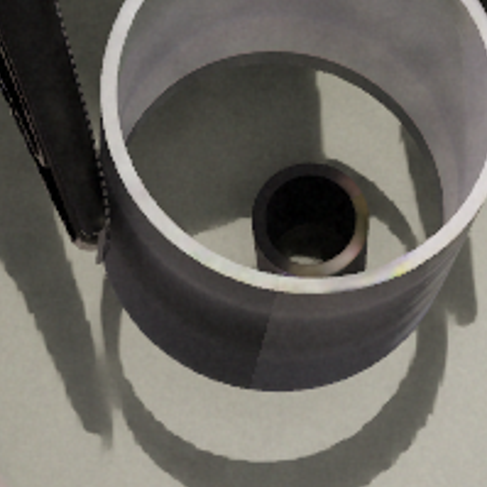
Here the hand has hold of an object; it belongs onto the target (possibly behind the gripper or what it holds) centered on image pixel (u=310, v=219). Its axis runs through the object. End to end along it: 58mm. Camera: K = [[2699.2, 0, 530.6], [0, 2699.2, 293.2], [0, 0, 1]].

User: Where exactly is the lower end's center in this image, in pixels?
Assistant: [276, 219]
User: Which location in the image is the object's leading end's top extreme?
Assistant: [278, 51]
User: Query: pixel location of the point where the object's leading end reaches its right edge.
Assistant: [452, 226]
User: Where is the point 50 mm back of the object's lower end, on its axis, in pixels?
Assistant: [303, 114]
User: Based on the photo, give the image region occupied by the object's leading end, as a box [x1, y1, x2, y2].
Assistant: [97, 53, 451, 391]
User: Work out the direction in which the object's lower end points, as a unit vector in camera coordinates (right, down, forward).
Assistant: [-0.16, 0.26, 0.95]
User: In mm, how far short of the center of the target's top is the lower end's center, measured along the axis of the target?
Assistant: Hard to tell when looking along the axis: roughly 0 to 18 mm. A side view would settle it.
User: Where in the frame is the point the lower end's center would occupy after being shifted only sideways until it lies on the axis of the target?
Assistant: [310, 215]
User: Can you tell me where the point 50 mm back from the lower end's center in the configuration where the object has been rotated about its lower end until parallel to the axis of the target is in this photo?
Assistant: [269, 138]
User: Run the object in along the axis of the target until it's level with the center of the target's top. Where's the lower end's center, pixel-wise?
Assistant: [276, 223]
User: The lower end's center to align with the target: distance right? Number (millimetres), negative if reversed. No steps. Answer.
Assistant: +5.2
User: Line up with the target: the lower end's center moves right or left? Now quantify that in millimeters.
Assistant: Right, 5.2 mm
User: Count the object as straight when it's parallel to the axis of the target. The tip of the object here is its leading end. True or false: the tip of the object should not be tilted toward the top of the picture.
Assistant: False
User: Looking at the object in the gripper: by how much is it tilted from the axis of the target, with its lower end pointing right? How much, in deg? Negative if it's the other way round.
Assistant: -5
